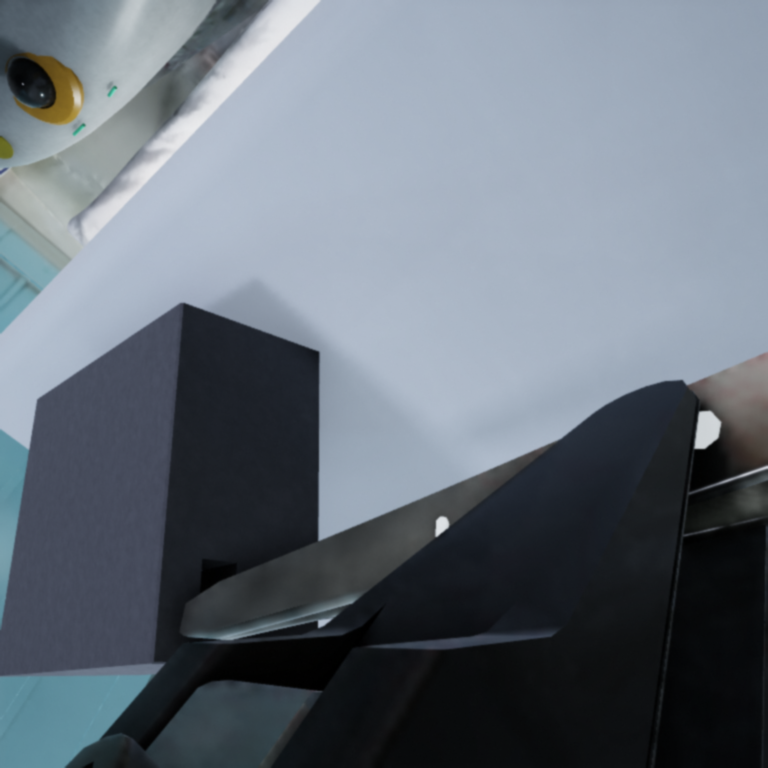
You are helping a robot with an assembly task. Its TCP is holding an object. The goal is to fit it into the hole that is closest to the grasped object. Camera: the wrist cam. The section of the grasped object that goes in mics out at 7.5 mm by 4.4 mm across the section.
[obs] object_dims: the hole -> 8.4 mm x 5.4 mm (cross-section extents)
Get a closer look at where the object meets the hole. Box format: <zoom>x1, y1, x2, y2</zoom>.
<zoom>20, 430, 330, 740</zoom>
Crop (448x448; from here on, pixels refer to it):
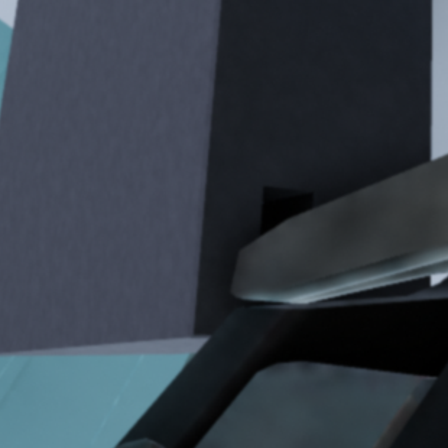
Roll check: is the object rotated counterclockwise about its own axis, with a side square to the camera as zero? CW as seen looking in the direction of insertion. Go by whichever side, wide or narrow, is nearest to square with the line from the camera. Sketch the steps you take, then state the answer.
Across its leading end, its midline runs from [240, 303] to [251, 251]
Square to the camera, that would run from [252, 303] to [240, 251]
So it's rolled about 30° clockwise
Answer: no
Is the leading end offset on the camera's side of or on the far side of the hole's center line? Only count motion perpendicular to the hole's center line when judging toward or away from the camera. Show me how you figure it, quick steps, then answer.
Leading end at [246, 277], hole at [286, 236]
Gap along the axis ≈ 1.7 mm
Pushed straight in, it lands at [235, 278]
Its miss has a component of 54.3 px towards the camera
Scale that way ≈ 10.06 px/mm
Offset = 54.3 / 10.06 = 5.4 mm
Answer: camera's side
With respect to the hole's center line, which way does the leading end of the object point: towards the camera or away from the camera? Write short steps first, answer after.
Leading end at [246, 277]
20 mm back along its center line: [408, 227]
If it were straight, that would be at [395, 255]
The difference has a component of 17.6 px away from the camera
At about 10.76 px/mm, that's 17.6 / 10.76 = 1.6 mm
Its back end leans asin(1.6 / 20) = 5° that way, so its leading end points towards the camera
Answer: towards
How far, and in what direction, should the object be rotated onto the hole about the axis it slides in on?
14 degrees counterclockwise
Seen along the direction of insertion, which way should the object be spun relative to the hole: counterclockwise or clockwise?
It should be spun counterclockwise.
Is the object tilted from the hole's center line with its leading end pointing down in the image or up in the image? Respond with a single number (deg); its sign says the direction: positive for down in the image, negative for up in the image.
5
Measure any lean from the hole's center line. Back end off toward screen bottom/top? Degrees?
Toward screen top, 5°
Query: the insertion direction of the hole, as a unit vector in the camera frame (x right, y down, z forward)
[-0.71, 0.29, 0.65]
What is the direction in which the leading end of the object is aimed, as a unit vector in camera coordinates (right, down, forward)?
[-0.74, 0.36, 0.56]
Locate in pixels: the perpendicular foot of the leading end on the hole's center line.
[297, 234]
